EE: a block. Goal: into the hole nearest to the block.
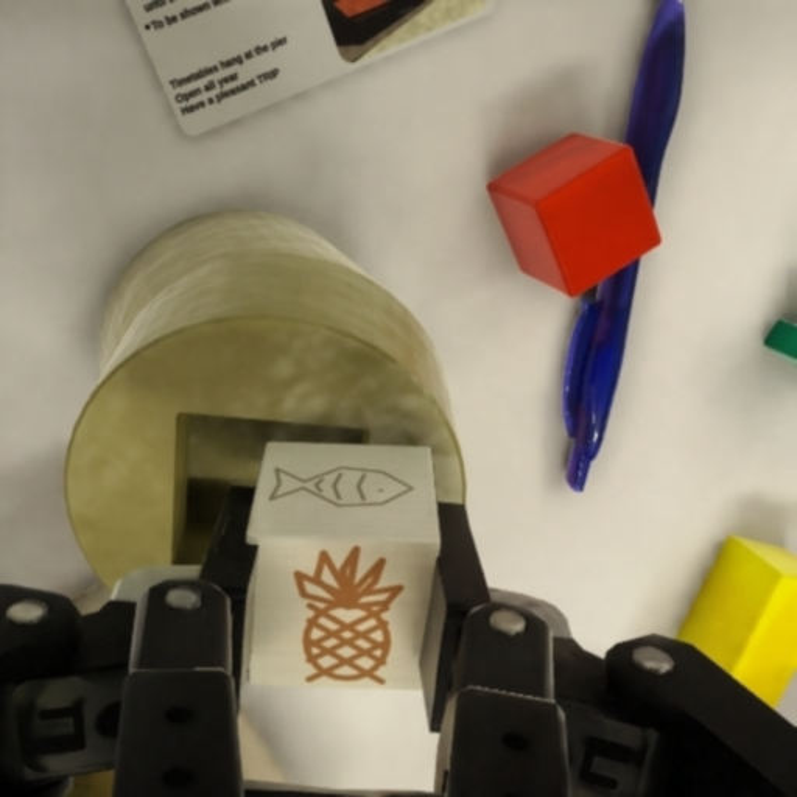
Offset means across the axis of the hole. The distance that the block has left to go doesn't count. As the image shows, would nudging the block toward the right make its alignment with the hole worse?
Yes
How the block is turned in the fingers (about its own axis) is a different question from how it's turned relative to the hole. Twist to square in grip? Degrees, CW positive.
+5°
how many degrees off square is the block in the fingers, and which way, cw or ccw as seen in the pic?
5° ccw
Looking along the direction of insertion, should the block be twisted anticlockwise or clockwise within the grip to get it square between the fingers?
clockwise
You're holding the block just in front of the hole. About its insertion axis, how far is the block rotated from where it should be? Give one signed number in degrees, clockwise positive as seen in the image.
-4°
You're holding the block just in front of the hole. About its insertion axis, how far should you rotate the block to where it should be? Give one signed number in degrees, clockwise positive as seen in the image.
+4°
